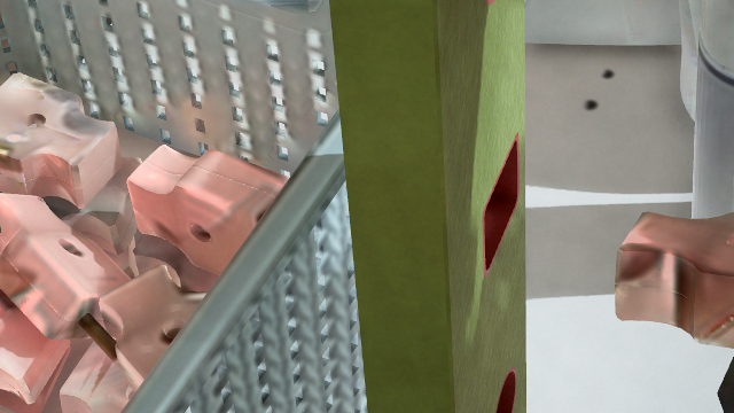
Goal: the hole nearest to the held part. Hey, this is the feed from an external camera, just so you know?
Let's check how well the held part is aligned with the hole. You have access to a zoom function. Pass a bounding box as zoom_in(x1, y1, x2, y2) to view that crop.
zoom_in(354, 0, 734, 380)
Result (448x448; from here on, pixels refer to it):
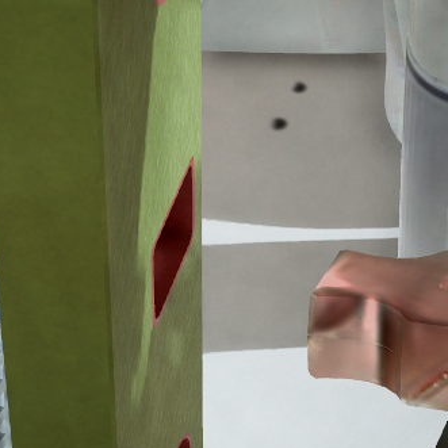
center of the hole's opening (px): x=173, y=242
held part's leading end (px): x=321, y=312
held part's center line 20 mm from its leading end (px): x=443, y=323
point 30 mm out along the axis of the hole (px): x=347, y=274
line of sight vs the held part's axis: 77.1°
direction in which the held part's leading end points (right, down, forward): [-0.93, -0.08, 0.36]
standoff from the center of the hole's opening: 27.7 mm
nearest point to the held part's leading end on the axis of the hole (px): x=333, y=272
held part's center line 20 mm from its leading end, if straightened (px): x=443, y=335
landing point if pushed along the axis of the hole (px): x=160, y=281

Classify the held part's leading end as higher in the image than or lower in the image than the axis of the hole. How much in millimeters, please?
lower, 6.8 mm

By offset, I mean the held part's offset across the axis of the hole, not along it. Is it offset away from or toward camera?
Toward

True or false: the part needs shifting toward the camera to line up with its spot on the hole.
False

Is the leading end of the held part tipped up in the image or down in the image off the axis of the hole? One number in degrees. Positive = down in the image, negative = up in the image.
+5.4

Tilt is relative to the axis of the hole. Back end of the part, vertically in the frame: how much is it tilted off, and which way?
5.4°, up

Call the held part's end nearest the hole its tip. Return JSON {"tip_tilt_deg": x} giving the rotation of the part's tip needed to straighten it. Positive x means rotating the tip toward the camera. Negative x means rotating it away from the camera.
{"tip_tilt_deg": 4.8}

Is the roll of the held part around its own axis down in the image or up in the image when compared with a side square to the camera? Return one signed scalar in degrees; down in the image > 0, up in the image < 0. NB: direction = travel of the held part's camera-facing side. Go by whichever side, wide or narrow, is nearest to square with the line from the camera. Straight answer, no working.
+24.0

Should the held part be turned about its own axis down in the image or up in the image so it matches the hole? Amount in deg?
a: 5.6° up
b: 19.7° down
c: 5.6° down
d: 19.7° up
b
